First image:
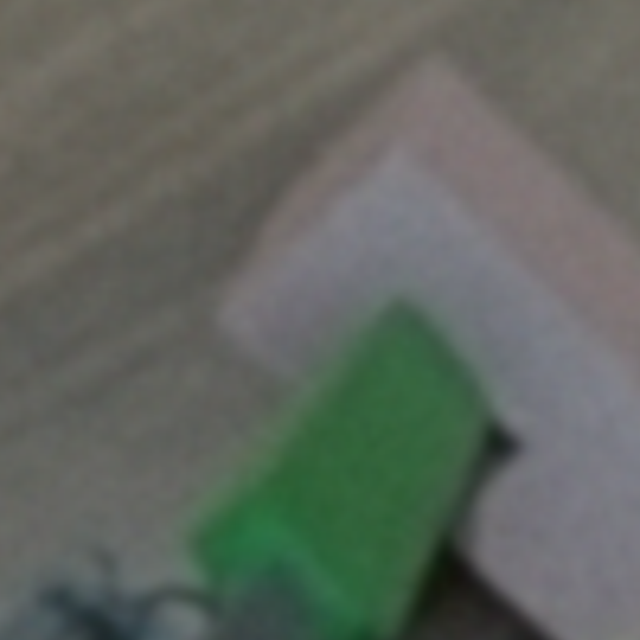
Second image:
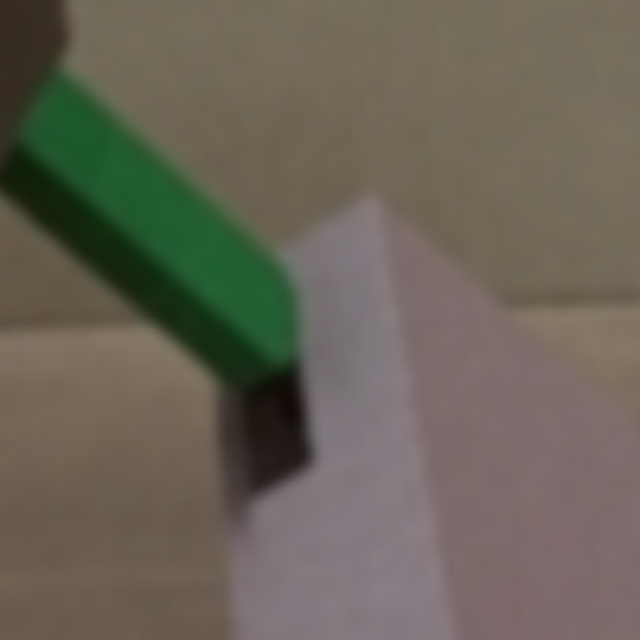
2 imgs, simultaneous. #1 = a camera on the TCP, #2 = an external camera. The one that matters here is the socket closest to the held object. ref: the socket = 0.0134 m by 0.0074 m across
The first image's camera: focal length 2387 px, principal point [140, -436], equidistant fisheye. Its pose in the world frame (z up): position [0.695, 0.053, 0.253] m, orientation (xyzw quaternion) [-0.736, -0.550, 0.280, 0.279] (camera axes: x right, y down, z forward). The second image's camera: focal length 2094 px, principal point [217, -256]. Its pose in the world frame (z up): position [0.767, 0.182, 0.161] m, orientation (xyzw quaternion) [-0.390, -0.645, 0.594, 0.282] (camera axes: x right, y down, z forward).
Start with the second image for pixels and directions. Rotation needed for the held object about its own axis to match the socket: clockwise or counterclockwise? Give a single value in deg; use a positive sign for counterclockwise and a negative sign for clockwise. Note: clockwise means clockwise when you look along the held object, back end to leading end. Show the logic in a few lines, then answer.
Across its leading end, its midline runs from [250, 355] to [300, 330]
Matched to the socket, that would run from [250, 357] to [300, 327]
So it's rolled about 6° clockwise
Final answer: 6
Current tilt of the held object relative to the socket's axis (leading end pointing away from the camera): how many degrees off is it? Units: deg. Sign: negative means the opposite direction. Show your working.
If it were straight, the held object would be seen about 50° from end-on
It's seen about 54° from end-on
Its back end leans 54 - 50 = 4° away from the camera, so its leading end points towards the camera
Final answer: -4
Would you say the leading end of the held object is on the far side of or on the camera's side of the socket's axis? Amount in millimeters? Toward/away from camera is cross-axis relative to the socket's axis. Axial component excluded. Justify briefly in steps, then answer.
The second image: leading end at [275, 342], socket at [275, 422]
The first image: leading end at [423, 366], socket at [438, 423]
Let g be the gap along the axis, d the offset away from the second image's camera, and s the offset downward in the second image
s ≈ -5.8 mm
In the second image it looks 4.1 mm out along the axis: 0.75 g + 0.66 d + 0.01 s = 4.1
In the first image it looks -2.2 mm across the axis (right is positive): -1.0 d + 0.02 s = -2.2
Solving: g = 3.7 mm, d = 2.1 mm
Final answer: 2.1 mm to the far side
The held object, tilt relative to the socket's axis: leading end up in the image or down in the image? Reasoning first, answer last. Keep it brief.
Leading end at [275, 342]
30 mm back along its center line: [62, 157]
If it were straight, that would be at [62, 177]
The difference has a component of 17.0 px up in the image
At about 11.66 px/mm, that's 17.0 / 11.66 = 1.5 mm
Its back end leans asin(1.5 / 30) = 3° that way, so its leading end points down in the image
Final answer: down
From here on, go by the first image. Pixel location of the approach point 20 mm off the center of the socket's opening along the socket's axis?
[422, 502]
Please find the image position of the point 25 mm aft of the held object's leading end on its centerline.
[377, 442]
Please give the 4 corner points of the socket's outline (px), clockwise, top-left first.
[349, 399], [412, 338], [528, 447], [464, 506]
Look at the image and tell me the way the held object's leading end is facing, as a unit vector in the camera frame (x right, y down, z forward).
[0.24, 0.11, 0.96]
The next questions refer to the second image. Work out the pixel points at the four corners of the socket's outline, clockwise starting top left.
[238, 382], [298, 346], [314, 465], [250, 501]
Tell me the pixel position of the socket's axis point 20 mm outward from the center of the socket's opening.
[135, 318]
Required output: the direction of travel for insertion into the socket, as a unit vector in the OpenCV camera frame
[0.63, 0.61, 0.47]
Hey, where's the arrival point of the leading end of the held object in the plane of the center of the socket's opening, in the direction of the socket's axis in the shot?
[299, 361]
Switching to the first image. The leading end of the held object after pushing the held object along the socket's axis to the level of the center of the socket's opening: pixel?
[426, 354]
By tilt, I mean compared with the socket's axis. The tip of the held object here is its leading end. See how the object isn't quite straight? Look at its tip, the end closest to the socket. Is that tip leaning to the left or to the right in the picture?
Right
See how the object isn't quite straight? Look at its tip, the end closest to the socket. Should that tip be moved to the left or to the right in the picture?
Left
